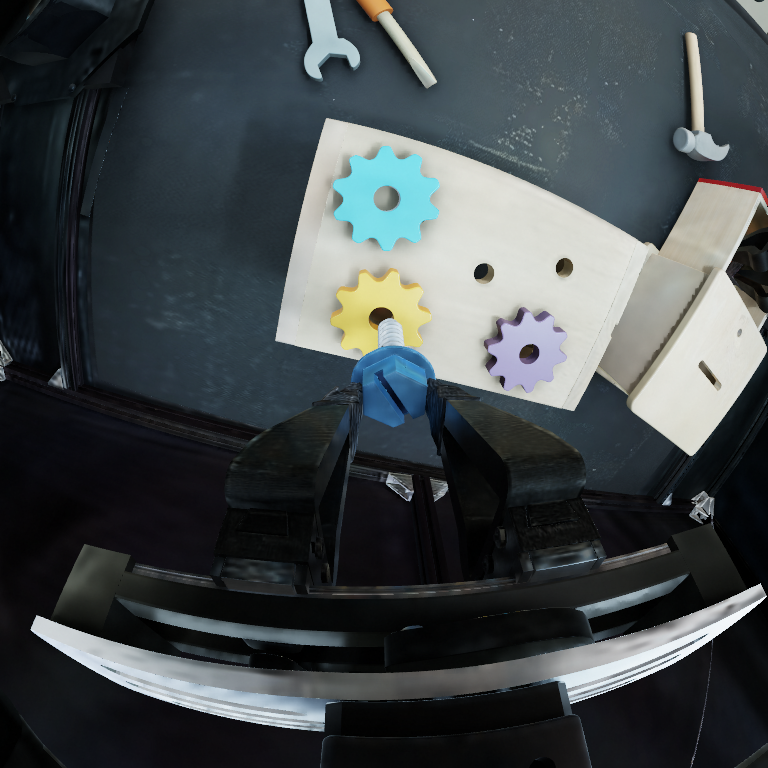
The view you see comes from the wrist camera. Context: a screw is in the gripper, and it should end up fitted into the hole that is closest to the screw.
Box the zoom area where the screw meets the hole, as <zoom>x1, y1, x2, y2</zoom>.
<zoom>350, 300, 460, 410</zoom>
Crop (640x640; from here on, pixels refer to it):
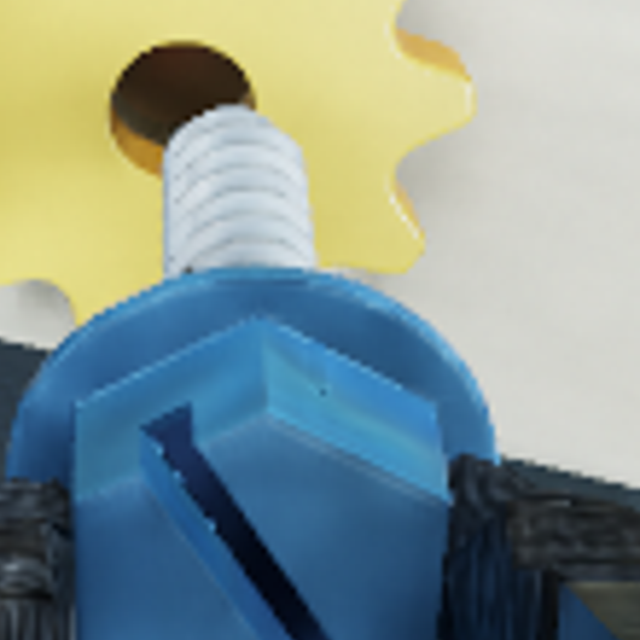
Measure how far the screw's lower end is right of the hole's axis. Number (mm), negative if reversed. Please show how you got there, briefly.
Leading end at [225, 162], hole at [182, 112]
Gap along the axis ≈ 8.7 mm
Pushed straight in, it lands at [219, 128]
Its miss has a component of 34.9 px right
Scale that way ≈ 11.02 px/mm
Offset = 34.9 / 11.02 = 3.2 mm
=> 3.2
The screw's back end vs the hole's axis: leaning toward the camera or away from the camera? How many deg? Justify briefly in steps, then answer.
If it were straight, the screw would be seen about 21° from end-on
It's seen about 28° from end-on
Its back end leans 28 - 21 = 7° away from the camera, so its leading end points toward the camera
=> away, 7 deg
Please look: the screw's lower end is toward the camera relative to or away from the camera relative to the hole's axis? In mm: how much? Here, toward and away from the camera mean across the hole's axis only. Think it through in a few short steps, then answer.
Leading end at [225, 162], hole at [182, 112]
Gap along the axis ≈ 8.7 mm
Pushed straight in, it lands at [219, 128]
Its miss has a component of 21.5 px away from the camera
Scale that way ≈ 10.34 px/mm
Offset = 21.5 / 10.34 = 2.1 mm
=> away, 2.1 mm
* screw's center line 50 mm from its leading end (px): [245, 504]
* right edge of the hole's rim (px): [255, 102]
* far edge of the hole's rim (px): [192, 180]
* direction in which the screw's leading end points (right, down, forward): [-0.02, -0.59, 0.81]
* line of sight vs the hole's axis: 19 deg
